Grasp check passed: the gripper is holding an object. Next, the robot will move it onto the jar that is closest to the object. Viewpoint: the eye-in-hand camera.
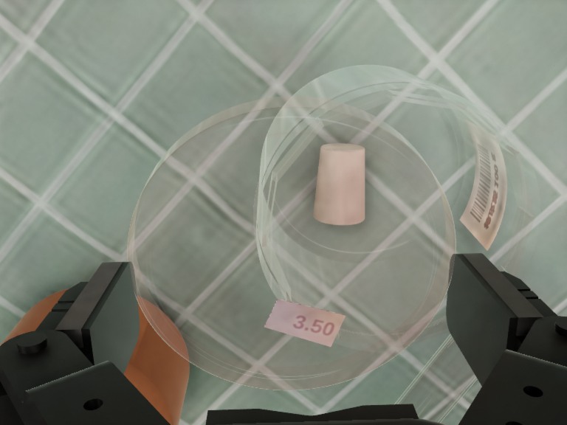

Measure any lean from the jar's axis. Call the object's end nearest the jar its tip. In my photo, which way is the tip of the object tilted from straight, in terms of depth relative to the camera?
Toward the camera
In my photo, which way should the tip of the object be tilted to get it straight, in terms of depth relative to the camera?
Away from the camera
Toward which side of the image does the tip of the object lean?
Right
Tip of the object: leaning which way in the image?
Right
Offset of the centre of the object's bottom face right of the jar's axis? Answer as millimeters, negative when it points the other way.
-28.8
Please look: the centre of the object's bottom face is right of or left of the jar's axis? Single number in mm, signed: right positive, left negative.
-28.8
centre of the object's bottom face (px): (291, 248)
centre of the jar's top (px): (398, 232)
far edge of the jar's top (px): (429, 342)
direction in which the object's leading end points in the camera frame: [-0.03, -0.45, 0.89]
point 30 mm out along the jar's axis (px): (426, 283)
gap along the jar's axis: 5.2 mm
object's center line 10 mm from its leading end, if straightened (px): (292, 264)
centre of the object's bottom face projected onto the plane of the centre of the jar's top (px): (290, 240)
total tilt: 6°
